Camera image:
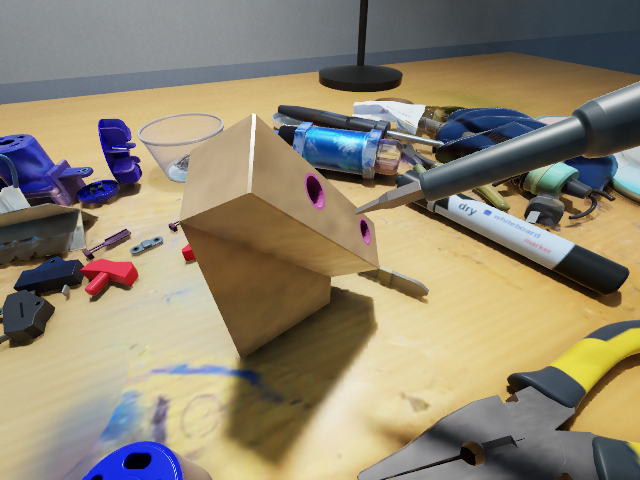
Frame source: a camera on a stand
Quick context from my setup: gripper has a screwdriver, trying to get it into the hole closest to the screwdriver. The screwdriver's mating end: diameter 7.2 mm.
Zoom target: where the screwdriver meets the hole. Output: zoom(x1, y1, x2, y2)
zoom(250, 130, 500, 380)
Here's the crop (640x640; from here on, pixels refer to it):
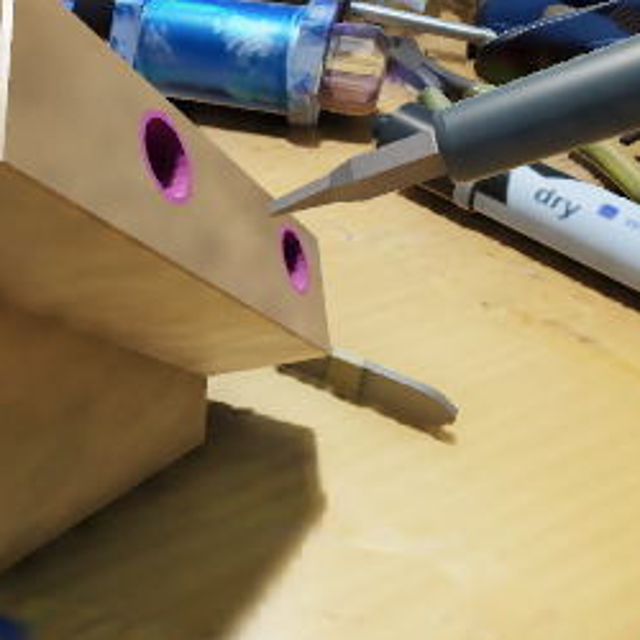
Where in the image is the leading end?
[270, 209]
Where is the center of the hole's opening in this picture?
[167, 156]
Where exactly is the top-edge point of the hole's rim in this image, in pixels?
[154, 116]
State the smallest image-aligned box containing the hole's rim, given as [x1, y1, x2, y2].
[144, 116, 189, 196]
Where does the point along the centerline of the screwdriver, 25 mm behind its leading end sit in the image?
[532, 119]
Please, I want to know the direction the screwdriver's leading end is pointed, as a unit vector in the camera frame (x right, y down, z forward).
[-0.84, 0.26, 0.48]
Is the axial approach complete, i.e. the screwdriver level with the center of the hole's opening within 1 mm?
no
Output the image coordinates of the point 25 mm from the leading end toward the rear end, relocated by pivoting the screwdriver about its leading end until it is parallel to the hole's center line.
[535, 131]
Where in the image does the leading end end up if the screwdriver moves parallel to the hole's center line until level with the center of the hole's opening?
[174, 237]
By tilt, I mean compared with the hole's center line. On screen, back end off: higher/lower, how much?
Higher, 2°
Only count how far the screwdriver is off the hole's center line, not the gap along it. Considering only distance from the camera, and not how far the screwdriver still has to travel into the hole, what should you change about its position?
Move it farther from the camera
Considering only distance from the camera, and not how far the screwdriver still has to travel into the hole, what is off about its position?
It is too close to the camera
